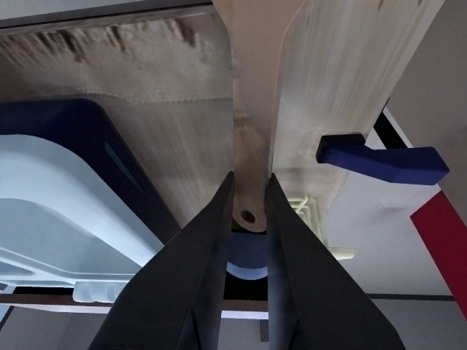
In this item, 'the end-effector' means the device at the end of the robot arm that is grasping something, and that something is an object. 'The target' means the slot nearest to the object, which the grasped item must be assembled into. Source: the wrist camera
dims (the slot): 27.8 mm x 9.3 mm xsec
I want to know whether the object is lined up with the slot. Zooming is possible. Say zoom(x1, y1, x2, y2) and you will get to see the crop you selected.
zoom(140, 90, 330, 280)
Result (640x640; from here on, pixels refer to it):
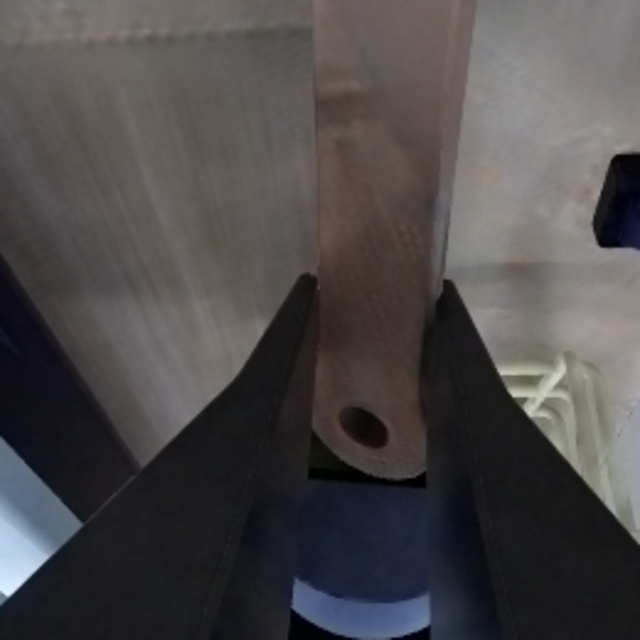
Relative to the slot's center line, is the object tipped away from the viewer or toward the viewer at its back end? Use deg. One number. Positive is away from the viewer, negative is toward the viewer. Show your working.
Leading end at (371, 458)
50 mm back along its center line: (382, 246)
If it were straight, that would be at (381, 298)
The difference has a component of 57.3 px away from the viewer
At about 5.46 px/mm, that's 57.3 / 5.46 = 10.5 mm
Its back end leans asin(10.5 / 50) = 12° that way, so its leading end points toward the viewer
=> 12
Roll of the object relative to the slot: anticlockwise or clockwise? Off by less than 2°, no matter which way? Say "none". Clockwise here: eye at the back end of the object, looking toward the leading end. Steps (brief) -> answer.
Across its leading end, its midline runs from (343, 447) to (399, 471)
Matched to the slot, that would run from (340, 456) to (401, 461)
So it's rolled about 23° clockwise
=> clockwise
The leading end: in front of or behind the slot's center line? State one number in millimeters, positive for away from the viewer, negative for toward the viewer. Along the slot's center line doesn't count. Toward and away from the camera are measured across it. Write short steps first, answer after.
Leading end at (371, 458), slot at (371, 461)
Gap along the axis ≈ 7.4 mm
Pushed straight in, it lands at (370, 474)
Its miss has a component of 13.3 px toward the viewer
Scale that way ≈ 4.69 px/mm
Offset = 13.3 / 4.69 = 2.8 mm
=> -2.8
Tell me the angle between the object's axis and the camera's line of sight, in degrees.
37
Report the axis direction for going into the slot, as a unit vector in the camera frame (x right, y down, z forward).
[0.04, 0.63, 0.78]
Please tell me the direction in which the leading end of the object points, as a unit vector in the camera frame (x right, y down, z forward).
[0.02, 0.78, 0.63]
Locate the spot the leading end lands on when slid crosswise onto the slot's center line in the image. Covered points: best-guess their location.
(372, 445)
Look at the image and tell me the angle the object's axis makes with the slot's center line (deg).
12
